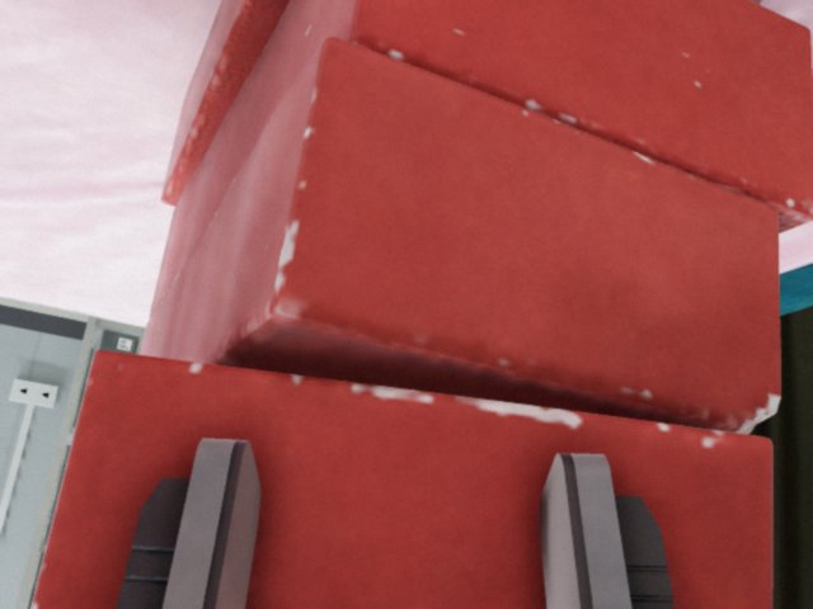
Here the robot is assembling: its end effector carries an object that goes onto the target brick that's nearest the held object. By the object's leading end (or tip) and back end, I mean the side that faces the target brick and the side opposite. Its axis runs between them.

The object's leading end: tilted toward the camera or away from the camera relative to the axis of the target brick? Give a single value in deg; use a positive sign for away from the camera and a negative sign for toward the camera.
-1.2
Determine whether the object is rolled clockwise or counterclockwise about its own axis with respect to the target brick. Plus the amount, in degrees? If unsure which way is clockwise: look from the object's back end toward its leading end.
counterclockwise, 22.0°
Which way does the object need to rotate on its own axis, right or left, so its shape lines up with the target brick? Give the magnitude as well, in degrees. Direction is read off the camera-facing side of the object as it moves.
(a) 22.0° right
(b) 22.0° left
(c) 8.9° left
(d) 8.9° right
a
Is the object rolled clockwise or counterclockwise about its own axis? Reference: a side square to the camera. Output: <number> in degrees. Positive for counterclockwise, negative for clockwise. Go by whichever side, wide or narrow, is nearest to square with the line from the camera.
-1.0
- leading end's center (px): [412, 466]
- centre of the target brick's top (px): [345, 447]
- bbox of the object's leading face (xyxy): [86, 344, 785, 513]
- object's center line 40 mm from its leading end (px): [394, 603]
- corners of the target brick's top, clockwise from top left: [119, 450], [266, 314], [801, 440], [372, 492]
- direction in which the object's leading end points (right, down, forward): [0.13, -0.95, 0.29]
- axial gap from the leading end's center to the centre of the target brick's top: 3.1 mm
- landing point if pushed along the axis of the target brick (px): [413, 455]
